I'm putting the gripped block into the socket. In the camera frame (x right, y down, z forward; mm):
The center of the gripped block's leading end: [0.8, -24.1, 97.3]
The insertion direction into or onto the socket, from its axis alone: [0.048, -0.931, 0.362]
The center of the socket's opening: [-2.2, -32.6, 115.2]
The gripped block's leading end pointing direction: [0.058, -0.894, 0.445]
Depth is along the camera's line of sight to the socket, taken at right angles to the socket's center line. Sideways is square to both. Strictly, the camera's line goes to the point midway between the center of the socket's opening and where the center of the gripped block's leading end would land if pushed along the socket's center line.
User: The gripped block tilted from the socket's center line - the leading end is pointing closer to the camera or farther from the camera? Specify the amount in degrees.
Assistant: farther, 5°
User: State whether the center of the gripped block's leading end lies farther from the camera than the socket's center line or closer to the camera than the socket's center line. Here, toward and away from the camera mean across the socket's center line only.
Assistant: closer
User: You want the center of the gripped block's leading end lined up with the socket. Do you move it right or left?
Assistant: left
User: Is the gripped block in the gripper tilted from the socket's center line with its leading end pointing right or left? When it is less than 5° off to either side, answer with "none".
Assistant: none
